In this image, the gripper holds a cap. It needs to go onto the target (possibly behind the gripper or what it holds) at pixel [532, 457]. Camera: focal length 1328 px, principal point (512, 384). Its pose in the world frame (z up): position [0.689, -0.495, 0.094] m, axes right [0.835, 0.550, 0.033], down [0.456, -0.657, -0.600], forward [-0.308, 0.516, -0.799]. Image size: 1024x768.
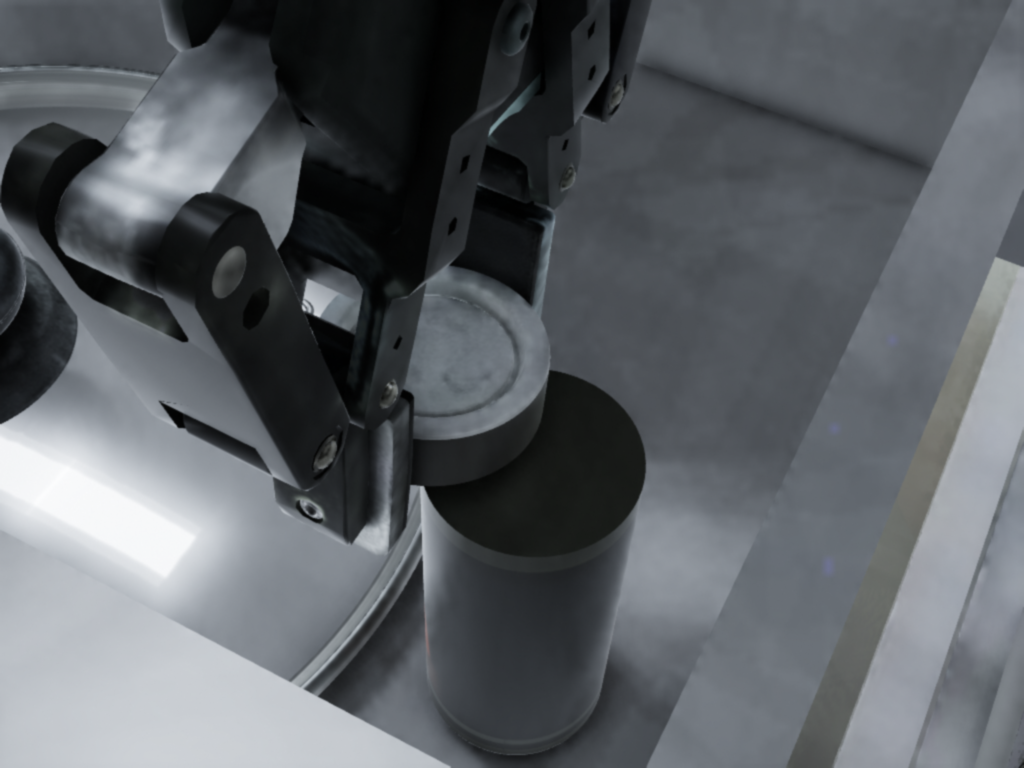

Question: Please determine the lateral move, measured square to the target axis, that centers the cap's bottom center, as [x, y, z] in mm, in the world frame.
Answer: [19.8, 3.9, 0.0]

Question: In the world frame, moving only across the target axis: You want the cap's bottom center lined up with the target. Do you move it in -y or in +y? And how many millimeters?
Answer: +y, 3.9 mm

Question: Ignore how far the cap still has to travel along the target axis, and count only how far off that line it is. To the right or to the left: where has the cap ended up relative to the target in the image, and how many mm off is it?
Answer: To the left, 18.7 mm

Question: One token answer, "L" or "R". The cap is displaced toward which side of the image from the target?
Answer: L

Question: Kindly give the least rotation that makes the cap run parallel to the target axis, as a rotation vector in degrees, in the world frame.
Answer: [6, 1, 0]

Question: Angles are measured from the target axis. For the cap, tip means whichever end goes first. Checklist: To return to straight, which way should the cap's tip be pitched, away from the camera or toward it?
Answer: The tip should be pitched 5° away from the camera.

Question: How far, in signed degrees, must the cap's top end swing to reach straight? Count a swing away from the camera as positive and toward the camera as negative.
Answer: -5°

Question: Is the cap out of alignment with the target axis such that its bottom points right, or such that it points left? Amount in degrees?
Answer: left, 3°

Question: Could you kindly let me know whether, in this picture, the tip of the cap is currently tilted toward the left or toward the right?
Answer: The tip is tilted toward the left.

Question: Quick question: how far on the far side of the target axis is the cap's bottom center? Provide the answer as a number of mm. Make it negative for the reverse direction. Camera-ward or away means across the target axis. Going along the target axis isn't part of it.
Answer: 7.5

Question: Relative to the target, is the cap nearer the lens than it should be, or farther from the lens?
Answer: Farther

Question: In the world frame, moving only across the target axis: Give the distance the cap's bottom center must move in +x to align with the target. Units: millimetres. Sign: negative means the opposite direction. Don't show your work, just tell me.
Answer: 19.8

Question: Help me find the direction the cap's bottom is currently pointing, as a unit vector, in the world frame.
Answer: [0.01, -0.10, -0.99]
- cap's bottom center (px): (429, 395)
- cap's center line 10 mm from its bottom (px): (431, 356)
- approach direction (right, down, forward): [-0.03, 0.60, 0.80]
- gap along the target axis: 7.9 mm
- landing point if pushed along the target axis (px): (430, 420)
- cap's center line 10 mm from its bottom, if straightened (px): (428, 360)
